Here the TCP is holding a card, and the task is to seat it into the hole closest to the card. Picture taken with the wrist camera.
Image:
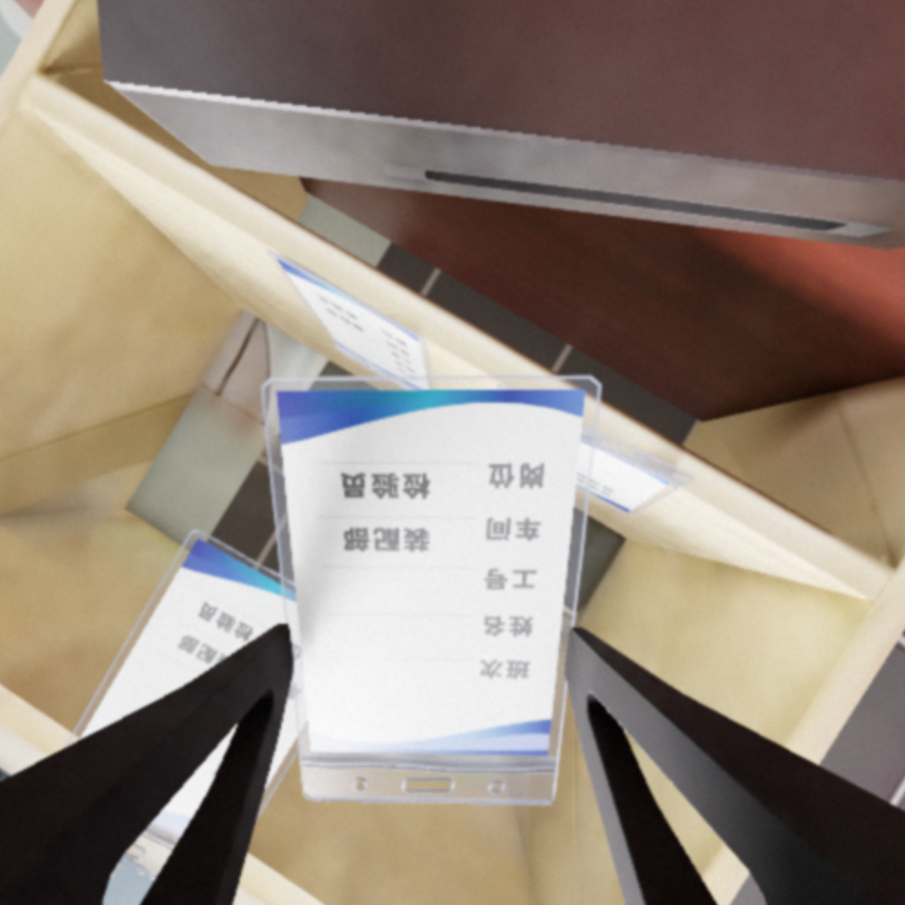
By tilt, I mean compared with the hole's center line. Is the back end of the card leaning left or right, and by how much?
Right, 7°
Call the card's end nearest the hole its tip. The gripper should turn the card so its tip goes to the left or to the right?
So the tip goes to the right.
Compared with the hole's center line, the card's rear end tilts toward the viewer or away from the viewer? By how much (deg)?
0 deg
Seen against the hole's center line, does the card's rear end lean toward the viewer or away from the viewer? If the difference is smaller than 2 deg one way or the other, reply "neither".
neither
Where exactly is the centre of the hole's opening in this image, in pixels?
(633, 201)
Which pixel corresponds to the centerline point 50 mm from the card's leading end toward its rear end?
(429, 591)
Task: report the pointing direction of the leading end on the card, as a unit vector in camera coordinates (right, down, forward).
[-0.01, -0.96, -0.29]
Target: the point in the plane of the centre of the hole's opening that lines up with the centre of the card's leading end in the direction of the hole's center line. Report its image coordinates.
(453, 179)
